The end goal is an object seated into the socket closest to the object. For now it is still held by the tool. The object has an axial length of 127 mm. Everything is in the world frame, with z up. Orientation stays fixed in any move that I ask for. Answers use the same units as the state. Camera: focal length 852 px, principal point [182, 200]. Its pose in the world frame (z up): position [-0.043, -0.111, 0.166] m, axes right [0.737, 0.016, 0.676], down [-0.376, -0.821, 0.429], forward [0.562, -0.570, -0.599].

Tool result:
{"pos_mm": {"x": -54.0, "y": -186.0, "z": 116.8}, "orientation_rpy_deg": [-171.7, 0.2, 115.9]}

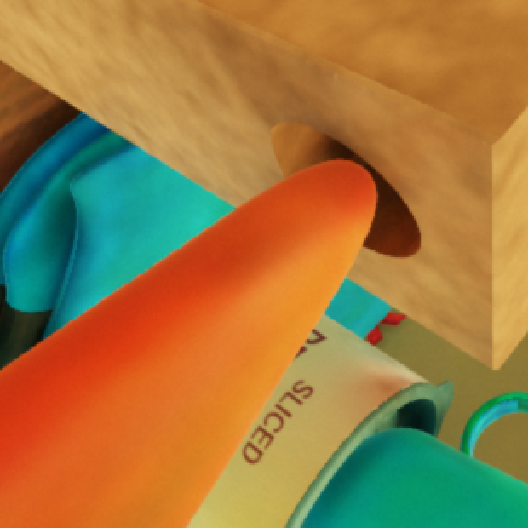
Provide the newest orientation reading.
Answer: [-171.7, 0.2, 115.9]
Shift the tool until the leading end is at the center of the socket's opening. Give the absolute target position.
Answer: {"x": -51.2, "y": -191.6, "z": 112.8}
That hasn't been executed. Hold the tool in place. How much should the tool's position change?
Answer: {"x": 0.0, "y": 0.0, "z": 0.0}
